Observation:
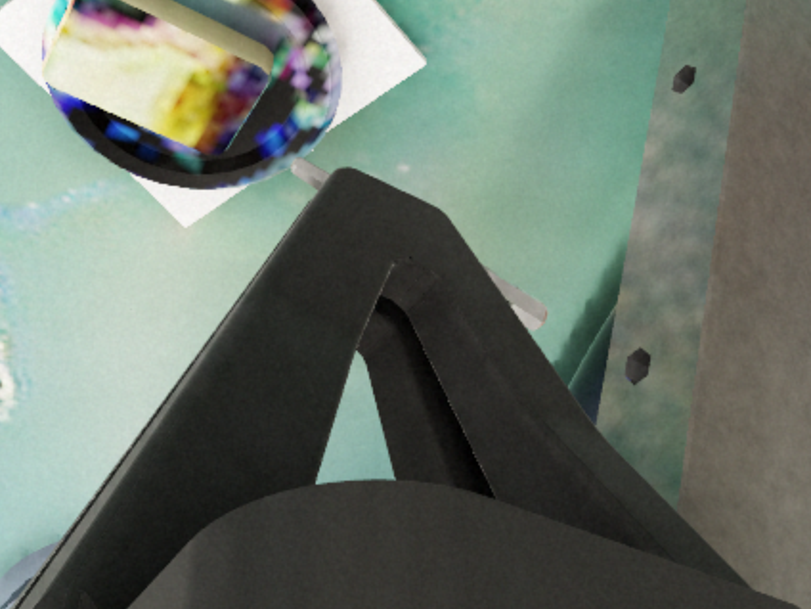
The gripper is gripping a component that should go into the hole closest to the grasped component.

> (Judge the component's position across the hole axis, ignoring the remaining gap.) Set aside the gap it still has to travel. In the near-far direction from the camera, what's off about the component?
It's too far from the camera.

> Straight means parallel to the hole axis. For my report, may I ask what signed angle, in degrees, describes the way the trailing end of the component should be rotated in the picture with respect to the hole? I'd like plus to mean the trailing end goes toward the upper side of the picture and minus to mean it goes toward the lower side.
-4.4°

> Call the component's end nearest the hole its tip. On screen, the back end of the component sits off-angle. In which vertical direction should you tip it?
Down

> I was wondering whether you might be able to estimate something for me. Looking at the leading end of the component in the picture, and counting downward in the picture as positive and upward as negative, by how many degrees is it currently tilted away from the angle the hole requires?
+4.4°

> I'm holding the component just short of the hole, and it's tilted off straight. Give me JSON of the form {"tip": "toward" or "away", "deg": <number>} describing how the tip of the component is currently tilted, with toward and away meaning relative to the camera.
{"tip": "toward", "deg": 6.9}
